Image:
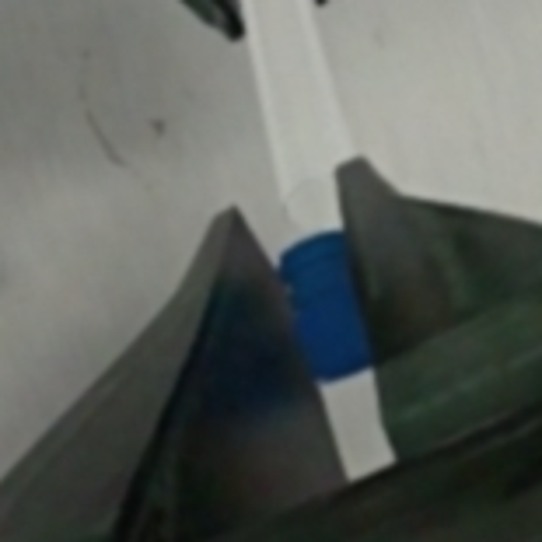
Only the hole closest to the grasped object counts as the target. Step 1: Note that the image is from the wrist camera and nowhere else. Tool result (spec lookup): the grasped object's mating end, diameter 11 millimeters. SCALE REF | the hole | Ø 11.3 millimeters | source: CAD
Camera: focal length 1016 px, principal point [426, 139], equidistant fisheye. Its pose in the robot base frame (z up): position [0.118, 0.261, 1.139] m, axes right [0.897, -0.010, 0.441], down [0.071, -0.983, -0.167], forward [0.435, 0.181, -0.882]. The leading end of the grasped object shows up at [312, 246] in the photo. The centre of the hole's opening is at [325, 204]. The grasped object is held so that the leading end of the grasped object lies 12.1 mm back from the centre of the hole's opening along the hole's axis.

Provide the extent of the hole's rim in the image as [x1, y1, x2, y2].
[286, 177, 365, 230]
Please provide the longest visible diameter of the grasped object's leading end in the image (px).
85 px
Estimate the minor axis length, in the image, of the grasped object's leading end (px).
22 px
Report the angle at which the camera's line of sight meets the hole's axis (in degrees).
50°
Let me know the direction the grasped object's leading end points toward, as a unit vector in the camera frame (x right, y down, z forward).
[-0.40, -0.86, 0.30]
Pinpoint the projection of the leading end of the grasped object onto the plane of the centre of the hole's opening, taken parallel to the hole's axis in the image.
[295, 178]
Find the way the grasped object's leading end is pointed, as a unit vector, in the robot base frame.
[-0.29, 0.91, -0.30]
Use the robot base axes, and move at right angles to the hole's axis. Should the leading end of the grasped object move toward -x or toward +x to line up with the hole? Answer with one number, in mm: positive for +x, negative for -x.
6
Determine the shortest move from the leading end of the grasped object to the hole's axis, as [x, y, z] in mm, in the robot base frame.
[5.9, -2.9, -4.0]
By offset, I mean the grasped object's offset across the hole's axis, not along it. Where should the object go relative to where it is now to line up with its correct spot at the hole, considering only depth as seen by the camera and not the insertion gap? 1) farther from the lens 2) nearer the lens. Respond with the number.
1
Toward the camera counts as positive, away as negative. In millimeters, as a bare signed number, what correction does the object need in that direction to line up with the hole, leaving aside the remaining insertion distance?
-7
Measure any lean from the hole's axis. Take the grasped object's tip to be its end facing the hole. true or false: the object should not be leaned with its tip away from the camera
false
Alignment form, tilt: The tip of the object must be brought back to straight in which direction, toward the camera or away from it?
The tip must be brought back 23° away from the camera.
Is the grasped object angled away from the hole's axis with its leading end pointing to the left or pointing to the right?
left
